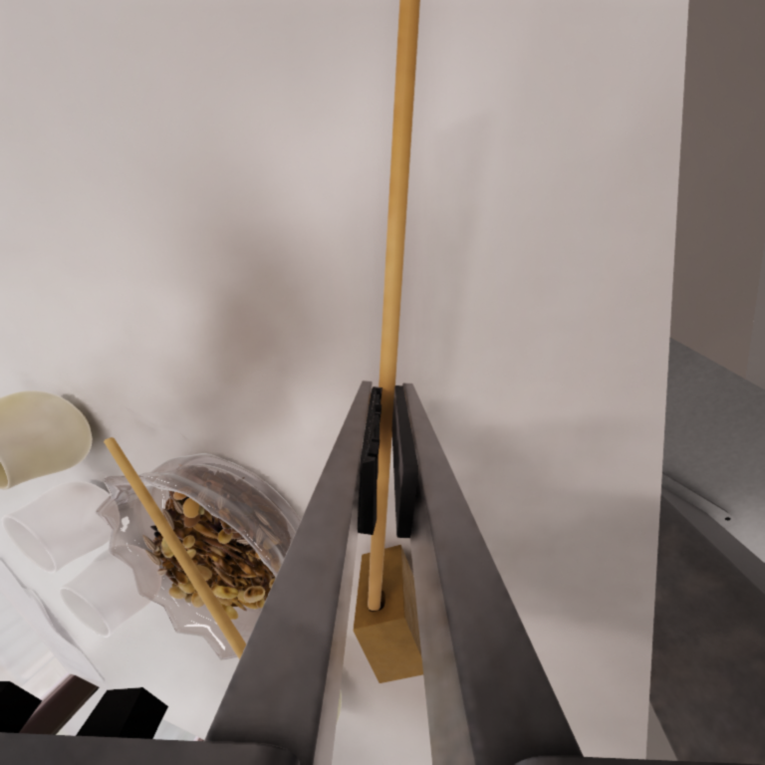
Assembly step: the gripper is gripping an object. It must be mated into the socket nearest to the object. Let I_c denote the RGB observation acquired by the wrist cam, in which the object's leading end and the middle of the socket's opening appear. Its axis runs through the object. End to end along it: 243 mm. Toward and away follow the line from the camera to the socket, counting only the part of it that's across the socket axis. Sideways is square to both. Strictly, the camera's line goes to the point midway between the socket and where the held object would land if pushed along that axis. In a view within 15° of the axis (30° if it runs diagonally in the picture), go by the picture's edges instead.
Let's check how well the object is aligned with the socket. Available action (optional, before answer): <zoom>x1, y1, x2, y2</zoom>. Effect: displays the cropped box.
<zoom>310, 550, 410, 650</zoom>
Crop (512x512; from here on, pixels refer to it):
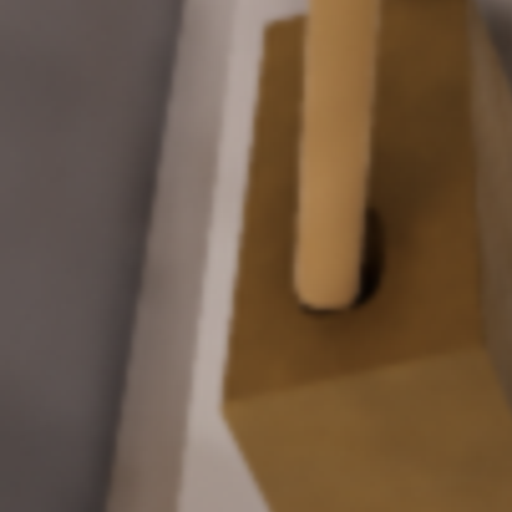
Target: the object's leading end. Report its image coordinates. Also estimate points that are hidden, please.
(327, 275)
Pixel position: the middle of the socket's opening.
(340, 259)
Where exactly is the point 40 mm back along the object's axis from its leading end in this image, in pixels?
(342, 17)
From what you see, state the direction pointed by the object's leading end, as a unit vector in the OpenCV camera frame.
[-0.05, 0.94, 0.34]
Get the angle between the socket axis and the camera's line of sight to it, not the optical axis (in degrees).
40.1 degrees
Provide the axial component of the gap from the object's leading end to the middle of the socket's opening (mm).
2.0 mm
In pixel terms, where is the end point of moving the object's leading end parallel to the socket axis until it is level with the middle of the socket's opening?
(333, 288)
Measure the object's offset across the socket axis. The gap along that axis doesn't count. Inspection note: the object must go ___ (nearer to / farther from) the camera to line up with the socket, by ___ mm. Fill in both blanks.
Farther from, 2.1 mm
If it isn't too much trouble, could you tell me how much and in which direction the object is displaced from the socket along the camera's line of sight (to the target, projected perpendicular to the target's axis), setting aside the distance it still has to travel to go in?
2.1 mm toward the camera
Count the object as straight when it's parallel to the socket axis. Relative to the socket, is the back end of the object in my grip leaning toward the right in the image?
Yes
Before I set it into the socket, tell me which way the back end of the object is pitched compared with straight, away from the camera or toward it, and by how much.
Toward the camera by 16.1°
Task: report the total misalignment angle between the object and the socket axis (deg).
22.7 degrees
